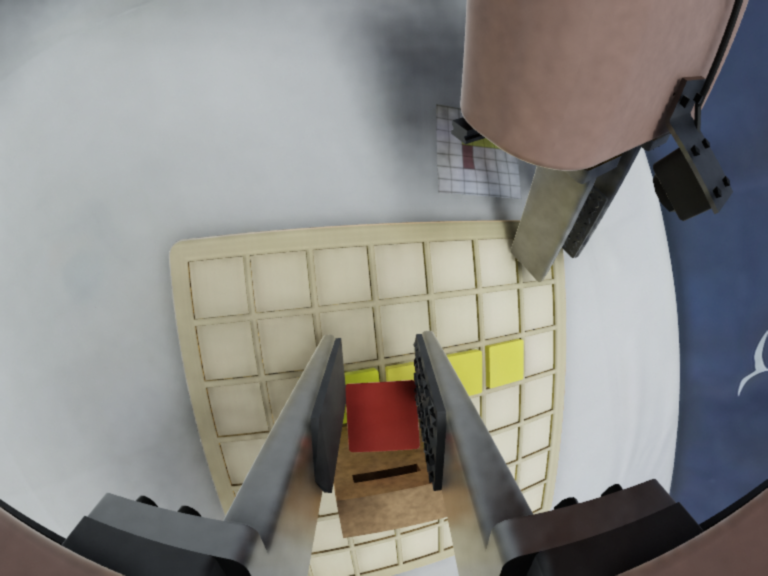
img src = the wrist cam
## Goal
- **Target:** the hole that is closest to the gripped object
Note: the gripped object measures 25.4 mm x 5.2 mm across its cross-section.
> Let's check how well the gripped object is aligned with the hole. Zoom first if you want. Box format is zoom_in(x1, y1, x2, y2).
zoom_in(310, 350, 490, 530)
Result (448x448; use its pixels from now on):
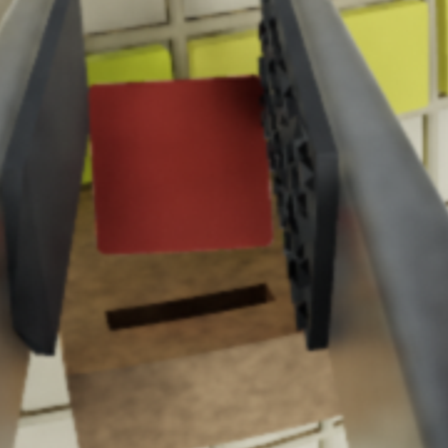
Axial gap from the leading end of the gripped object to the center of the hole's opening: 13.0 mm
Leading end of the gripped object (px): (185, 249)
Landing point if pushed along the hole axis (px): (192, 320)
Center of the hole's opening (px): (190, 307)
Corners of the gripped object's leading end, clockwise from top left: (101, 248), (272, 240), (274, 246), (96, 255)

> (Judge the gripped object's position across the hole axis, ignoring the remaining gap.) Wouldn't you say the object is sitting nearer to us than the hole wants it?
Yes

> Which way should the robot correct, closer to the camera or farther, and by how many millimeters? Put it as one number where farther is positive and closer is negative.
+3.7 mm
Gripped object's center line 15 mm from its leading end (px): (179, 149)
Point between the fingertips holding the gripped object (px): (173, 42)

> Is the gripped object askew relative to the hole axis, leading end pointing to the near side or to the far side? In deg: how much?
Near side, 18.1°

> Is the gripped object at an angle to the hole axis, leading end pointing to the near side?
Yes

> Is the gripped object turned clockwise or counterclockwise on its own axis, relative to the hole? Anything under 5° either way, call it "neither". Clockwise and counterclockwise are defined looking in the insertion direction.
Clockwise

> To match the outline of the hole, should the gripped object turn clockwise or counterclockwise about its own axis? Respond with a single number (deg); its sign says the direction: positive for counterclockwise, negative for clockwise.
13.4

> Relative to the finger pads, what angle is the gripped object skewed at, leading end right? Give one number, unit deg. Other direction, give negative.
1.2
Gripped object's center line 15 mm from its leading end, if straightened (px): (177, 158)
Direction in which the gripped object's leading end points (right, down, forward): [0.06, 0.96, -0.26]
